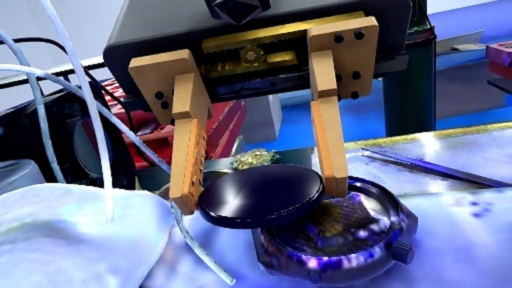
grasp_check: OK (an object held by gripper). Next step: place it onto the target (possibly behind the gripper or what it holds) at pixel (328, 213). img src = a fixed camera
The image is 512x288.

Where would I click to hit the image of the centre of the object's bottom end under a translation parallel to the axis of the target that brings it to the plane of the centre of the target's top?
[266, 216]
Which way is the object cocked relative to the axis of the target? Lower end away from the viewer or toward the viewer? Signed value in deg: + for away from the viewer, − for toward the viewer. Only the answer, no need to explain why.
-6.4
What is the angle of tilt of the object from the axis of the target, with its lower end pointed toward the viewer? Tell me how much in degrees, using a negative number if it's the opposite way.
6.4
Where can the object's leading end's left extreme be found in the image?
[199, 202]
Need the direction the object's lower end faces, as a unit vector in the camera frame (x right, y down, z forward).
[0.16, 0.95, 0.28]
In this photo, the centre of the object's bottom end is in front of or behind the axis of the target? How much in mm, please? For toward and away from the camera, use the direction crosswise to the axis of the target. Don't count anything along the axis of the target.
behind, 4.8 mm
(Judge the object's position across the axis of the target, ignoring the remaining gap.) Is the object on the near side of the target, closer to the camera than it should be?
No
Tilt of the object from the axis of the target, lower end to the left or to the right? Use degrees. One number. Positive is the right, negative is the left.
-2.6
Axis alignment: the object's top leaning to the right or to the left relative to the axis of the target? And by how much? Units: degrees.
right, 2.6°
